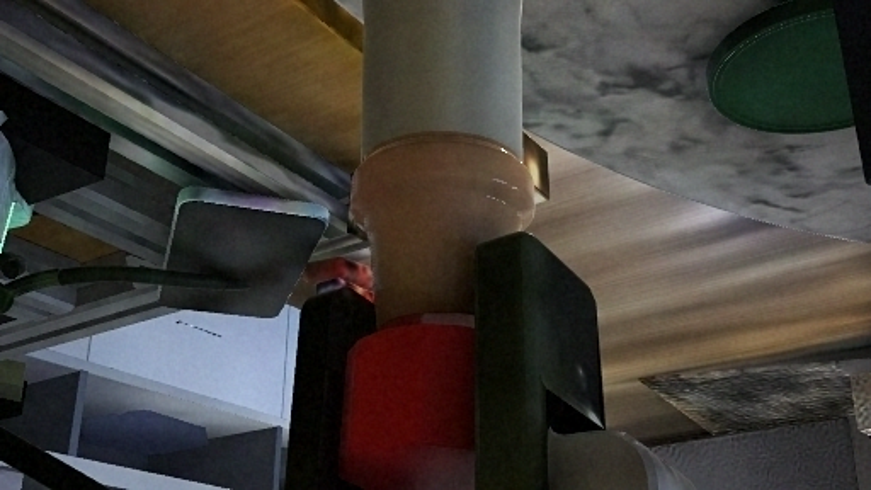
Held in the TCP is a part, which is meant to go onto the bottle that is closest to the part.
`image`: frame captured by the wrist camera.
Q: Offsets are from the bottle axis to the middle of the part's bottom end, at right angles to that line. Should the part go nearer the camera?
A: No
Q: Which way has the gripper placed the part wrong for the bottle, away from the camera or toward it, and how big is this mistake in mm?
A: Toward the camera, 3.9 mm.
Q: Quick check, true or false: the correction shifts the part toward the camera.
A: False
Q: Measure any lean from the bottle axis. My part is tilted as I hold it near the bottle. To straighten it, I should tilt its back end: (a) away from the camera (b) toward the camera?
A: a
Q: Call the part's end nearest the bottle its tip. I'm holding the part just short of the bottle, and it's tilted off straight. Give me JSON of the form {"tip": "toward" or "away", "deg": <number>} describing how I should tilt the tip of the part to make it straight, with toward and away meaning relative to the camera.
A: {"tip": "toward", "deg": 6.7}
